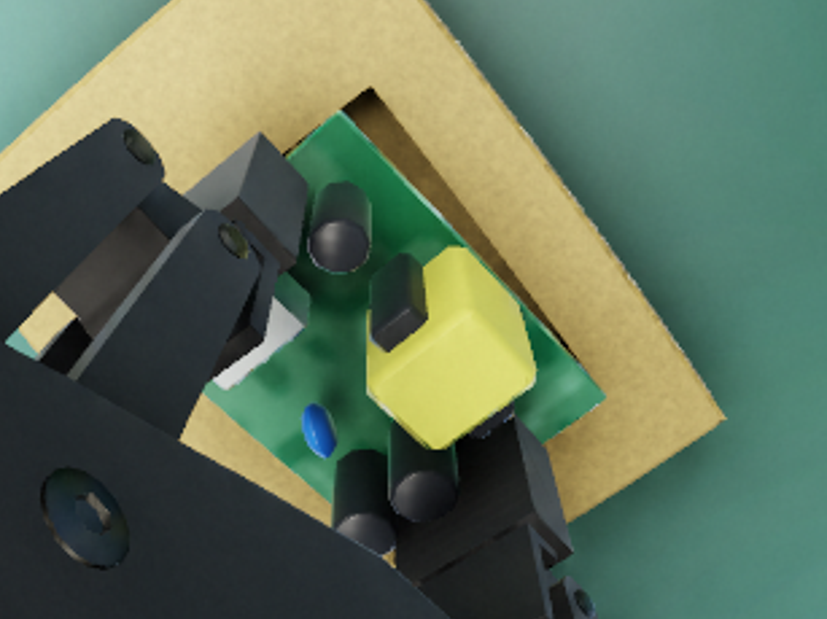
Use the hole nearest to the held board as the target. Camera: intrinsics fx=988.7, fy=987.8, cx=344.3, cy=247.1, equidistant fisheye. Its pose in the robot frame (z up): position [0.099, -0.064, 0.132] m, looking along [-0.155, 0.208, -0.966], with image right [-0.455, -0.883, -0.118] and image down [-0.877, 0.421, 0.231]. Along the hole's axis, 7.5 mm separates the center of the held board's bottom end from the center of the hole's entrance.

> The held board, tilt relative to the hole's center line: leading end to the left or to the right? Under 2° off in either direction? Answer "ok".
left

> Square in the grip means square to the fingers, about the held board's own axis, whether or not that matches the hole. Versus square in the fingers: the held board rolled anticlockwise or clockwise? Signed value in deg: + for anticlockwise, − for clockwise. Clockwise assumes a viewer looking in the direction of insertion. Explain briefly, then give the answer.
Across its leading end, its midline runs from (258, 436) to (484, 261)
Square in the fingers, that would run from (253, 431) to (489, 266)
So it's rolled about 3° anticlockwise
Answer: 3

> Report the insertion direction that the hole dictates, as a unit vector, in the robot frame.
[0.00, 0.00, -1.00]

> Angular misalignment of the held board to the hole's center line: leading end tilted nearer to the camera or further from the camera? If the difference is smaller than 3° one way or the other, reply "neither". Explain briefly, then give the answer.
Leading end at (366, 353)
10 mm back along its center line: (365, 399)
If it were straight, that would be at (357, 384)
The difference has a component of 13.3 px further from the camera
At about 8.47 px/mm, that's 13.3 / 8.47 = 1.6 mm
Its back end leans asin(1.6 / 10) = 9° that way, so its leading end points nearer to the camera
Answer: nearer

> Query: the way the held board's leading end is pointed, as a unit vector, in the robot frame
[0.21, -0.01, -0.98]

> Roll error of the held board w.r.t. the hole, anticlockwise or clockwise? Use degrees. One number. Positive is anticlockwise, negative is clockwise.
4

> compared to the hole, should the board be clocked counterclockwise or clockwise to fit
clockwise

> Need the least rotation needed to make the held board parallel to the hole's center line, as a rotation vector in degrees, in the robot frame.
[0, 12, 0]
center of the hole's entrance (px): (374, 330)
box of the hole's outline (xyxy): [145, 85, 604, 542]
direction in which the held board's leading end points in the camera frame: [0.03, -0.41, 0.91]
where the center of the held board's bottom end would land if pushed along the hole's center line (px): (372, 333)
